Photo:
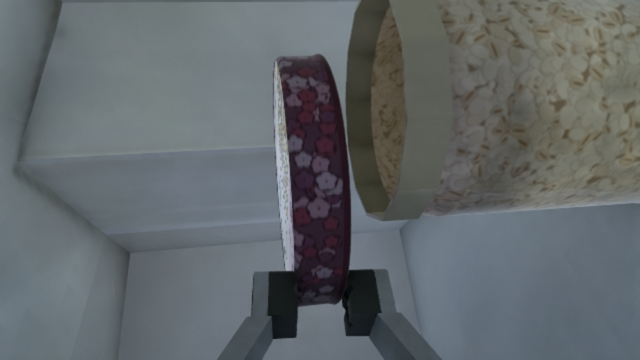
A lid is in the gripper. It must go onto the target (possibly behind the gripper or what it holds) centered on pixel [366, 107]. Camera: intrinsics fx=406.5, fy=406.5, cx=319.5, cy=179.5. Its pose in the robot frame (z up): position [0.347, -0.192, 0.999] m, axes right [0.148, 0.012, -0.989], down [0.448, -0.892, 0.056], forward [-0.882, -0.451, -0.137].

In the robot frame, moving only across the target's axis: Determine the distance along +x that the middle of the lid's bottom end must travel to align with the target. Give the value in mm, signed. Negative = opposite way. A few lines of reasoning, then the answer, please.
Move toward the bottom of the picture ≈ -29.3 mm, along [0.38, -0.93, 0.00]
Move to the far side ≈ -6.4 mm, along [-0.93, -0.38, 0.00]
x: -29.3 × 0.38 + -6.4 × -0.93 = -5.2 mm
Final answer: -5.2
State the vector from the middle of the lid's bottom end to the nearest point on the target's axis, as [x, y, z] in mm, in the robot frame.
[-5.2, 29.5, 0.0]
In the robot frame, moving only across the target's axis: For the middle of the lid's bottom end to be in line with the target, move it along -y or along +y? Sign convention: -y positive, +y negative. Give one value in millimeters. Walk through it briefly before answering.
Move toward the bottom of the picture ≈ -29.3 mm, along [0.38, -0.93, 0.00]
Move to the far side ≈ -6.4 mm, along [-0.93, -0.38, 0.00]
y: -29.3 × -0.93 + -6.4 × -0.38 = 29.7 mm
Final answer: -29.7
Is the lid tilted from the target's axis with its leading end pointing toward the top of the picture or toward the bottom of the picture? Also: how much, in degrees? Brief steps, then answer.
Leading end at (324, 179)
10 mm back along its center line: (301, 180)
If it were straight, that would be at (301, 180)
The difference has a component of 0.2 px toward the bottom of the picture
At about 2.33 px/mm, that's 0.2 / 2.33 = 0.1 mm
Its tail end leans asin(0.1 / 10) = 1° that way, so its leading end points toward the top of the picture
Final answer: 1 degree up
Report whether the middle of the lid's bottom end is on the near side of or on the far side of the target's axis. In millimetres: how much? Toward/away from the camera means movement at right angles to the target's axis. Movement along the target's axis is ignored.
6.4 mm to the far side
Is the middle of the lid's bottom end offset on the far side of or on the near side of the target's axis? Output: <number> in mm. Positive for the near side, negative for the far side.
-6.4
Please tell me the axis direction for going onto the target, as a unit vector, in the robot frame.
[0.00, 0.00, -1.00]
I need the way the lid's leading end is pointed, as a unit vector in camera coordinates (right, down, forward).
[0.99, -0.07, 0.15]
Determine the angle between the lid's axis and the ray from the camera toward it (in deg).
81
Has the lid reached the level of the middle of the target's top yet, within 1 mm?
No
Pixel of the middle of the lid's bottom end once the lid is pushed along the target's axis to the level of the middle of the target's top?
(365, 176)
